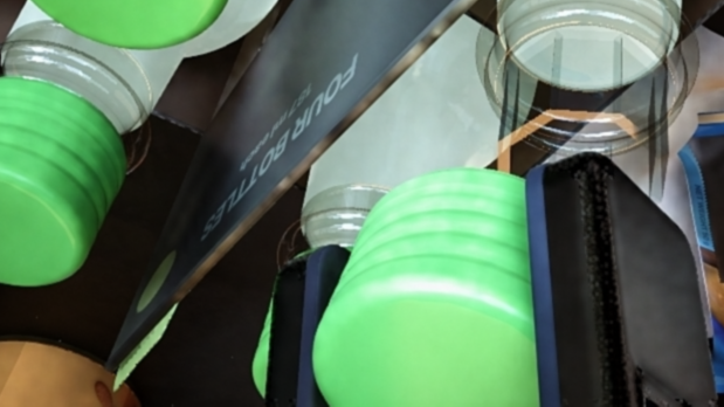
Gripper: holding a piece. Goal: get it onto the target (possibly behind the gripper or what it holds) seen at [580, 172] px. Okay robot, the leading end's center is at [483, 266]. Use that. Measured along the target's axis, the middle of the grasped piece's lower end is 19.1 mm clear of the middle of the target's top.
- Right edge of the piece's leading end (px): [611, 289]
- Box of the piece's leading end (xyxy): [361, 162, 612, 361]
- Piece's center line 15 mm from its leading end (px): [451, 375]
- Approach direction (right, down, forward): [0.16, -0.65, 0.74]
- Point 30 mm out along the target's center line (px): [568, 400]
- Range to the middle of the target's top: 13.0 cm
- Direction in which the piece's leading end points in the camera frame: [0.25, -0.50, 0.83]
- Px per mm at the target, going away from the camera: 6.1
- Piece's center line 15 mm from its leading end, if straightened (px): [466, 396]
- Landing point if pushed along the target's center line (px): [500, 134]
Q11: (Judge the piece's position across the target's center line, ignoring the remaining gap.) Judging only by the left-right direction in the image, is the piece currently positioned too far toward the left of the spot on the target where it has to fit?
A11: Yes
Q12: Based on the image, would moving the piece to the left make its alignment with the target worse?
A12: Yes
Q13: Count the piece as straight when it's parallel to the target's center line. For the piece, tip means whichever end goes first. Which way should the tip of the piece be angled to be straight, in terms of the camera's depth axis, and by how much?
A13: Toward the camera, 10°
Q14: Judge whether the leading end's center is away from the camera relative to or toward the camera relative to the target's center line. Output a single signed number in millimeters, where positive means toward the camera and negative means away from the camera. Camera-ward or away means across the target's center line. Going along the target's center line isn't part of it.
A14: 4.8
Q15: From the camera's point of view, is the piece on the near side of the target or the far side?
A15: The near side.
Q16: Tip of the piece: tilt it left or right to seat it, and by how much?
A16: Left by 6°
